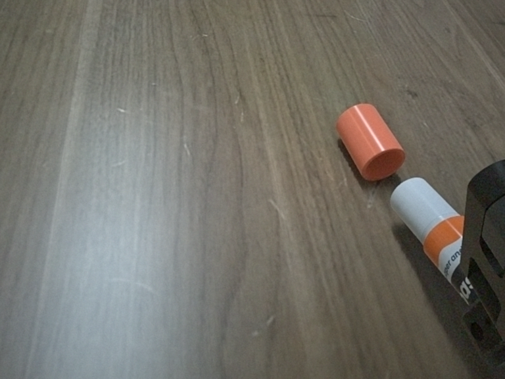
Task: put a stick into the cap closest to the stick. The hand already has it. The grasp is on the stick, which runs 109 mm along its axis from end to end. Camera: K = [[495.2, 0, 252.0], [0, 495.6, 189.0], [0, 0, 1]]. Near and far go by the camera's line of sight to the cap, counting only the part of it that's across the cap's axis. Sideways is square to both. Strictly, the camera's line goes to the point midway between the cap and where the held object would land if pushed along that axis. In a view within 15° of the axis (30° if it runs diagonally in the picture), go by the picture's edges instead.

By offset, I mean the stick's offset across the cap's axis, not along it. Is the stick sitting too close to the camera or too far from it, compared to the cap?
Too close

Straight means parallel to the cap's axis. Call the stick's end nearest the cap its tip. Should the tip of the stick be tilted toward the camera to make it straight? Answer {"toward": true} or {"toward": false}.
{"toward": true}

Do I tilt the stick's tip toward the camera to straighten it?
Yes.

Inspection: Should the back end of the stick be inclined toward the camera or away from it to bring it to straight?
The back end should be inclined 11.9° away from the camera.

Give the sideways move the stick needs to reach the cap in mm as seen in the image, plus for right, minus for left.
-2.7 mm

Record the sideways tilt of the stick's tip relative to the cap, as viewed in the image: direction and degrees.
Left, 7.9°

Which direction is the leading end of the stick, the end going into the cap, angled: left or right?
left

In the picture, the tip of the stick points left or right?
left
